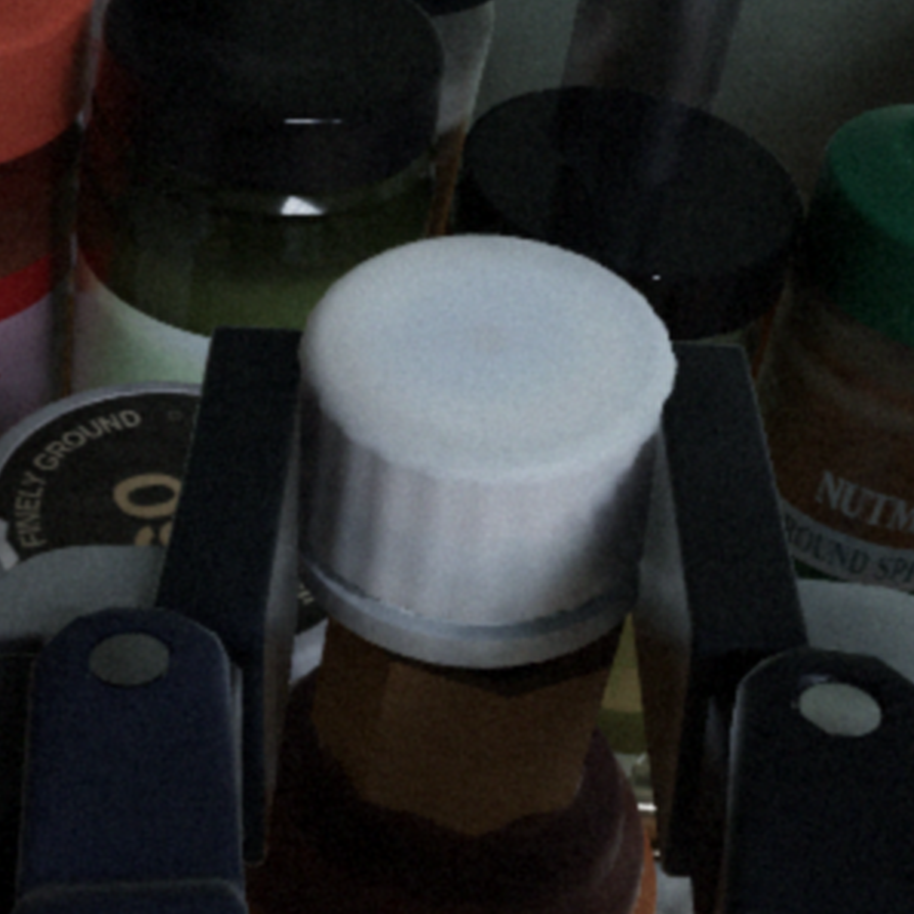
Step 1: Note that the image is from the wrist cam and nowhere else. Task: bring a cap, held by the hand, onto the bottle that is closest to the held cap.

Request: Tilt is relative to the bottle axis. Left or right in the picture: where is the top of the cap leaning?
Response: Left
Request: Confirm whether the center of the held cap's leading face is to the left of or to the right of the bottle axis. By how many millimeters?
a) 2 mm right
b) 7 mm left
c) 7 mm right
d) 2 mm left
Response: d
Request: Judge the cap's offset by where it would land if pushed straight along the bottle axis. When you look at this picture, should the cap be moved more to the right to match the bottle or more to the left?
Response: right
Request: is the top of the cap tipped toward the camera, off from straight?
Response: yes
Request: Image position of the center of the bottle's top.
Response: (485, 582)
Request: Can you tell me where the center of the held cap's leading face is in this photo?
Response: (471, 525)
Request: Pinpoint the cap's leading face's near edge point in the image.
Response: (439, 667)
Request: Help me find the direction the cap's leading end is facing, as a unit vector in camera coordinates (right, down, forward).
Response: [-0.01, 0.76, 0.65]
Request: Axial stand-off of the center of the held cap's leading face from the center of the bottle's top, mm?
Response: 6 mm
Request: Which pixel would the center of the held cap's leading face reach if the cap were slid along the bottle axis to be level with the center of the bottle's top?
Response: (459, 577)
